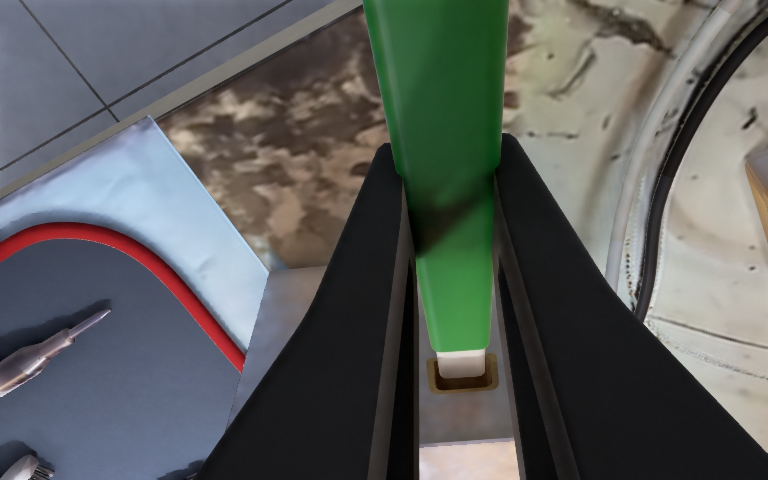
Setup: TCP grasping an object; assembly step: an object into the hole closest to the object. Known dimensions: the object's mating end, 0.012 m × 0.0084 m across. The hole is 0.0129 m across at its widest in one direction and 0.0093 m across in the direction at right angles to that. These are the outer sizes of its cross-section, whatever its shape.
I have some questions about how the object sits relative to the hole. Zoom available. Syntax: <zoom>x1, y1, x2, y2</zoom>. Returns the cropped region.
<zoom>350, 190, 620, 460</zoom>
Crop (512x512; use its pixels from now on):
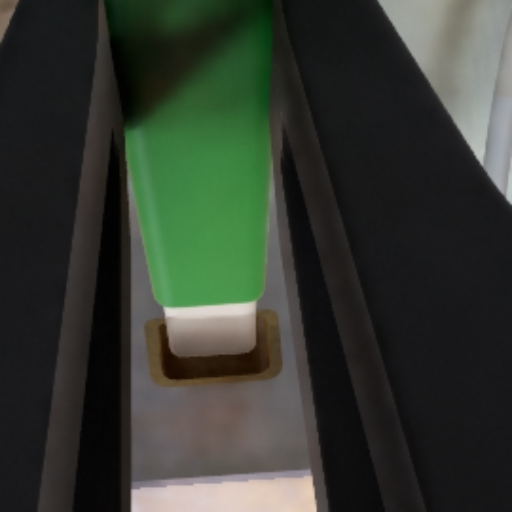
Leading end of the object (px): (211, 329)
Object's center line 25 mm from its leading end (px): (204, 240)
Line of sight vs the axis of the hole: 45.9°
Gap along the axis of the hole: 3 mm
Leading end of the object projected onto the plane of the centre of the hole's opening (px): (213, 347)
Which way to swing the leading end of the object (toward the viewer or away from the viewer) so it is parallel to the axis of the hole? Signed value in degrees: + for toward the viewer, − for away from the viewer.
26.7
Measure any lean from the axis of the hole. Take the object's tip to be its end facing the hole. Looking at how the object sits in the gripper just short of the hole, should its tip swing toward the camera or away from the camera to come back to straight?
Its tip should swing 26.7° toward the camera.
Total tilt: 26.7°
